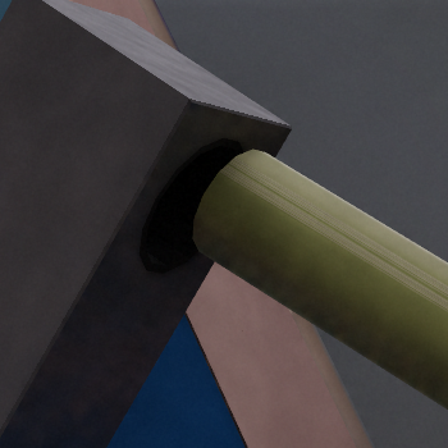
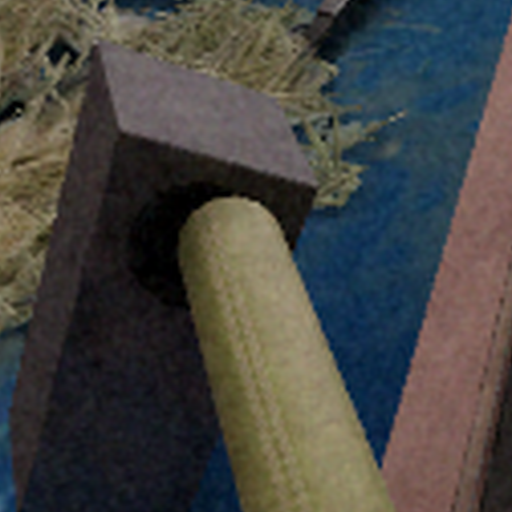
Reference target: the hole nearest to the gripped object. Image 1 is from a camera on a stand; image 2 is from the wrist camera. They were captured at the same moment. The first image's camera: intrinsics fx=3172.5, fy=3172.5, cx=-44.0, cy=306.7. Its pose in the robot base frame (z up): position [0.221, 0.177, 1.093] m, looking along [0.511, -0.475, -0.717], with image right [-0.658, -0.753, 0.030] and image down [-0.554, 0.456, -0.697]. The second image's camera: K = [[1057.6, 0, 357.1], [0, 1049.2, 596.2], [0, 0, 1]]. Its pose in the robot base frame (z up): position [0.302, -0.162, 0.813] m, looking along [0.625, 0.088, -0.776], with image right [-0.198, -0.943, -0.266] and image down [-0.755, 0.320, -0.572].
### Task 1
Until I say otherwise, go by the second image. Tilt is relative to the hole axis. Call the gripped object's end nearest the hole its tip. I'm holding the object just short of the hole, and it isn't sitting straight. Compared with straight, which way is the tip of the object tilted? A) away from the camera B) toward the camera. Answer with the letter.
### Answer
A
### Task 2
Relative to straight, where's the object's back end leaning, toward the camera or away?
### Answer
It's leaning toward the camera.
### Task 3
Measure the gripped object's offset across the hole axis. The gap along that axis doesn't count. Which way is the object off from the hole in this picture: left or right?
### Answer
right
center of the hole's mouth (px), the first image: (193, 206)
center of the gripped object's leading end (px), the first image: (232, 202)
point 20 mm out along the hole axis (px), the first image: (276, 263)
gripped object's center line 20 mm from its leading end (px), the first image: (316, 254)
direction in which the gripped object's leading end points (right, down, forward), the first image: [-0.70, -0.48, 0.52]
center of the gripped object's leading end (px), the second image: (230, 248)
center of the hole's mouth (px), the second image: (197, 248)
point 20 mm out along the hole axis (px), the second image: (214, 303)
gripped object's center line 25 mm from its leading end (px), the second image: (252, 312)
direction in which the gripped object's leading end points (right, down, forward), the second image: [-0.24, -0.70, 0.68]
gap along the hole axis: 4 mm
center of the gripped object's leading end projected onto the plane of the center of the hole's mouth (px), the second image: (227, 238)
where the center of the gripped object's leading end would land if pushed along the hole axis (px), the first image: (216, 191)
